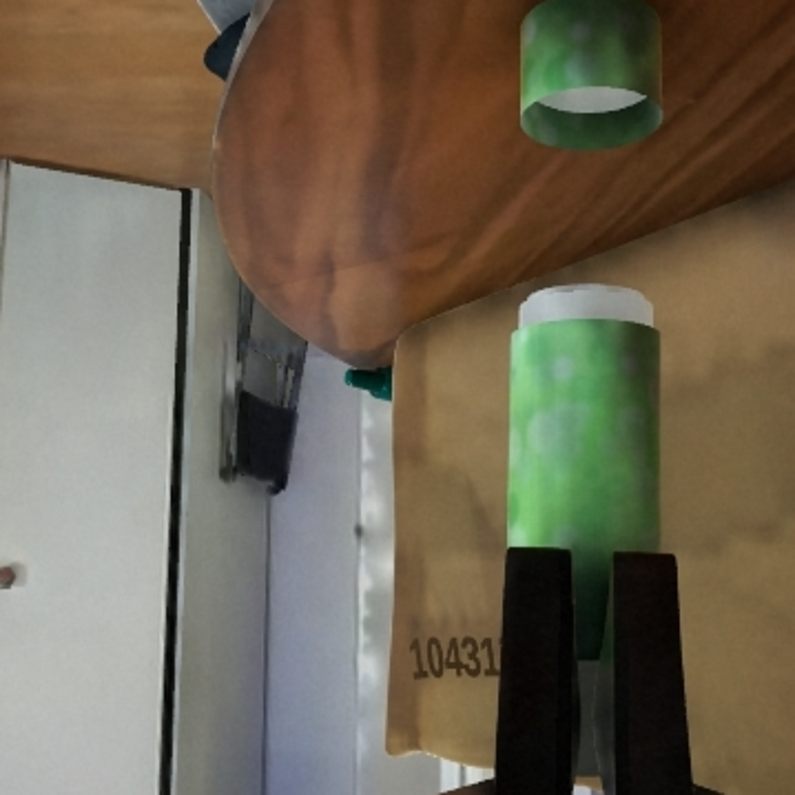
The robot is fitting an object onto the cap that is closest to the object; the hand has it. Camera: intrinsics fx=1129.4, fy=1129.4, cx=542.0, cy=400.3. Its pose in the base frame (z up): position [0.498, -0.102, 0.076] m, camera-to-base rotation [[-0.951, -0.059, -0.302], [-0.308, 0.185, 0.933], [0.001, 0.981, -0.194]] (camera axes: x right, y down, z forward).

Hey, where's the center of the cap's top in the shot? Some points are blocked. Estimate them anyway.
(591, 86)

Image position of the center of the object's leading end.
(585, 299)

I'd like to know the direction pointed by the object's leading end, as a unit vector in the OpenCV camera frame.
[0.01, -0.98, 0.17]

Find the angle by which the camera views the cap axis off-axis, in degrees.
63

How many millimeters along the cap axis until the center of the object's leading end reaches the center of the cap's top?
28.9 mm

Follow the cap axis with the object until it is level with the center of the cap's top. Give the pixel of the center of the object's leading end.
(584, 79)

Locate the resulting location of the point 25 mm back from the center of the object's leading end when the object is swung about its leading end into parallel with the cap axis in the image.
(587, 504)

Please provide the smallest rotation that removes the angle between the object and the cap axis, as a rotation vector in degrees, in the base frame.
[1, 0, 0]

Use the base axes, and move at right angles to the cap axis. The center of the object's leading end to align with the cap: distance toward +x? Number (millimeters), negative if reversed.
-1.5

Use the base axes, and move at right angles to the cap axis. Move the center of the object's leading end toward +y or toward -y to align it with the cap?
+y

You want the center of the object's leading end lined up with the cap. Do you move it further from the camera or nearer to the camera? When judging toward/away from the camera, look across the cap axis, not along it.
further

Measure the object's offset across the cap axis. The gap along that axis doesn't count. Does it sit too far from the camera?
No.

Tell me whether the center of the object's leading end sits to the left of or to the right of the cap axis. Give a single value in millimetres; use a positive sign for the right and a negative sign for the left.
-1.0

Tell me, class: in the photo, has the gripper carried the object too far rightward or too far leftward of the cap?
It has carried it too far leftward.
